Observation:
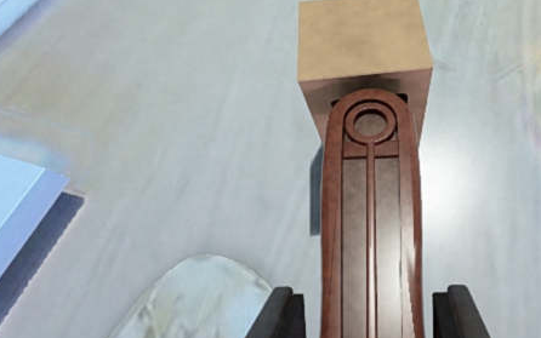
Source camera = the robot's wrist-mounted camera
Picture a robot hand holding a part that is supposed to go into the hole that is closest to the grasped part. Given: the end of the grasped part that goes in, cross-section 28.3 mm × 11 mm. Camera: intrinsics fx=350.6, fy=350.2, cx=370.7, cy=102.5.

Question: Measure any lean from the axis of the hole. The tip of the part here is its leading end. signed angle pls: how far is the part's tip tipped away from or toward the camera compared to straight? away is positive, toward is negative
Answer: +8°
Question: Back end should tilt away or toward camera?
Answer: away
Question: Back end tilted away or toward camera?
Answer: toward
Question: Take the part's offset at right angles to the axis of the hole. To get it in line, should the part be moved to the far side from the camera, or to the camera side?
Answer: To the far side from the camera, 14 mm.
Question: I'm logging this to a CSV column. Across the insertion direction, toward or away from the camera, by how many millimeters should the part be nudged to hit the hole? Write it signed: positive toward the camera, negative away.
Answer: -14
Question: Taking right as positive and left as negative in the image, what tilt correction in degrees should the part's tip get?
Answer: -4°
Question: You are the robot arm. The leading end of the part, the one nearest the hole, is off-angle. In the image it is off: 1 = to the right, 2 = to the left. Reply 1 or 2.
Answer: 1
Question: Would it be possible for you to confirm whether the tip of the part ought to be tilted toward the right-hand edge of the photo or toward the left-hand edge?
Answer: It ought to be tilted toward the left-hand edge.
